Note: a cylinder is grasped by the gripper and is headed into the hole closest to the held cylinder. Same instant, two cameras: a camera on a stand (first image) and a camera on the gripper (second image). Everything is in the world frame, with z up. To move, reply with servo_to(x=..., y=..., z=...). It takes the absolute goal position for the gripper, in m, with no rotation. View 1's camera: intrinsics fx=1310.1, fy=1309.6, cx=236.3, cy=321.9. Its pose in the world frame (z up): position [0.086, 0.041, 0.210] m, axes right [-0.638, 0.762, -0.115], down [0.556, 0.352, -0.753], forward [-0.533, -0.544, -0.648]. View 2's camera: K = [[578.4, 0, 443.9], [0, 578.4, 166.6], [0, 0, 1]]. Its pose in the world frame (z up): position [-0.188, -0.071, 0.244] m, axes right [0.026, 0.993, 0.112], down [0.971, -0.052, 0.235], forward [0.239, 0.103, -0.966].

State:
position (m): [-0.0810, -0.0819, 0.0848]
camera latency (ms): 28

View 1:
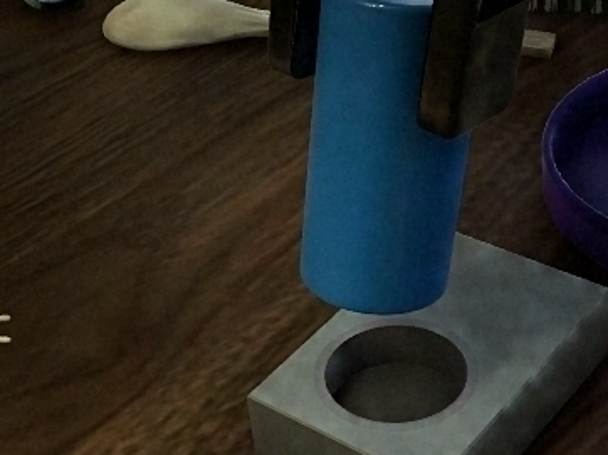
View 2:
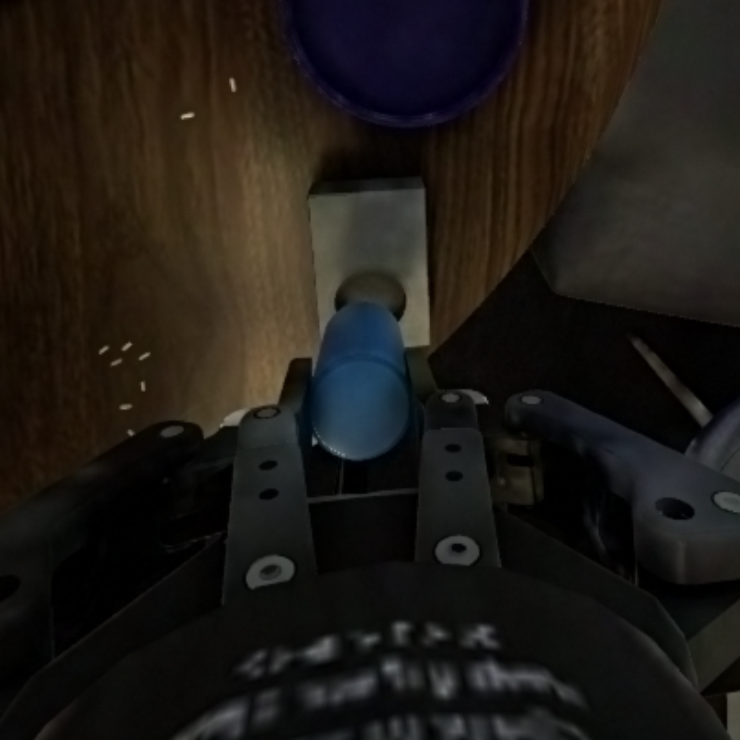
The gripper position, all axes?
[-0.0810, -0.0819, 0.0848]
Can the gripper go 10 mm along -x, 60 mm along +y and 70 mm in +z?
servo_to(x=-0.0910, y=-0.0219, z=0.1548)
